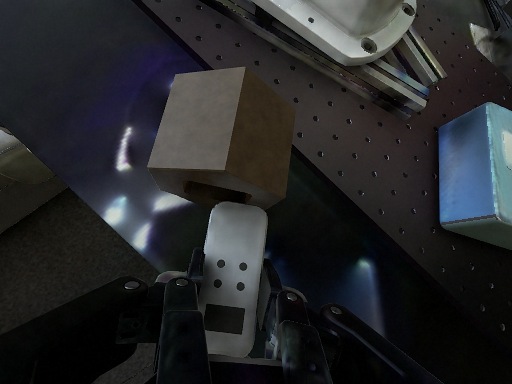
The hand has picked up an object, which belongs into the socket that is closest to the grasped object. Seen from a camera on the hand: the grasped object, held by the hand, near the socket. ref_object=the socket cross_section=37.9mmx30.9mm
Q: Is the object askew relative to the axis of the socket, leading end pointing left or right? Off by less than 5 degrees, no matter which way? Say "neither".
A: neither
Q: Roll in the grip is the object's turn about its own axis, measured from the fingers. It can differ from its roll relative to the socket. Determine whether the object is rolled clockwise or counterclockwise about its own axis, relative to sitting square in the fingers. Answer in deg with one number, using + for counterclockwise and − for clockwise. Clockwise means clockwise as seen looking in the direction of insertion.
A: 7.0
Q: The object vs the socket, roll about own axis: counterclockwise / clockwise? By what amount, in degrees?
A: counterclockwise, 8.7 degrees
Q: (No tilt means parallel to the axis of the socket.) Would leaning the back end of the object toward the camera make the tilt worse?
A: Yes
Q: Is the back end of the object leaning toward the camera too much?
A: Yes
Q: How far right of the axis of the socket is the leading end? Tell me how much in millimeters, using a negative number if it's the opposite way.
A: 16.0
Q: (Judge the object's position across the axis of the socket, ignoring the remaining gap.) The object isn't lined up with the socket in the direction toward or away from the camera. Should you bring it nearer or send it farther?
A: Nearer
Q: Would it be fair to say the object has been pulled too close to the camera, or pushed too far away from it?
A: pushed
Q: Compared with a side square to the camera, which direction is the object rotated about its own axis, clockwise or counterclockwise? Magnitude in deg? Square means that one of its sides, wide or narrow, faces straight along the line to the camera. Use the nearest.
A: counterclockwise, 0.2 degrees
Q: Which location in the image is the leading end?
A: (241, 207)
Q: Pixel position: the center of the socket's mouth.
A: (216, 193)
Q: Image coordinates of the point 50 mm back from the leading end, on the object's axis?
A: (228, 291)
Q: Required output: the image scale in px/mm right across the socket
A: 1.7
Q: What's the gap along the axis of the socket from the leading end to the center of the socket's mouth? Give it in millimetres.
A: 2.0 mm
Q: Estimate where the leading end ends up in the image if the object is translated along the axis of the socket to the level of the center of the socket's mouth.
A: (241, 204)
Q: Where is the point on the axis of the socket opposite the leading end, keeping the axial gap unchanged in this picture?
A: (215, 197)
